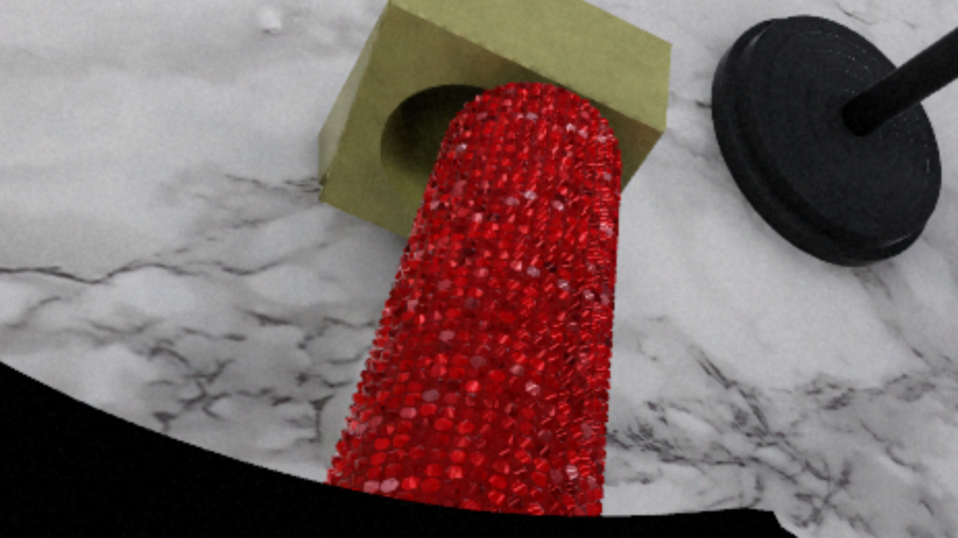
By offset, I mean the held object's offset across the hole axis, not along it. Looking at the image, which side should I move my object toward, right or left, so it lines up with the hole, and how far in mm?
Left, 14 mm
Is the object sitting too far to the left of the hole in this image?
No
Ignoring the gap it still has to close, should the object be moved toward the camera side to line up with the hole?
No
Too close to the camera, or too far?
Too close.
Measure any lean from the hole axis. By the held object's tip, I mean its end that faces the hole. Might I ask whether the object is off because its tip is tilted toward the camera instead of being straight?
No
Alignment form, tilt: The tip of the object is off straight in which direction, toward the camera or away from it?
The tip is off straight by 5° away from the camera.
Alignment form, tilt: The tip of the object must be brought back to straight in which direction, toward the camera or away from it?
The tip must be brought back 5° toward the camera.
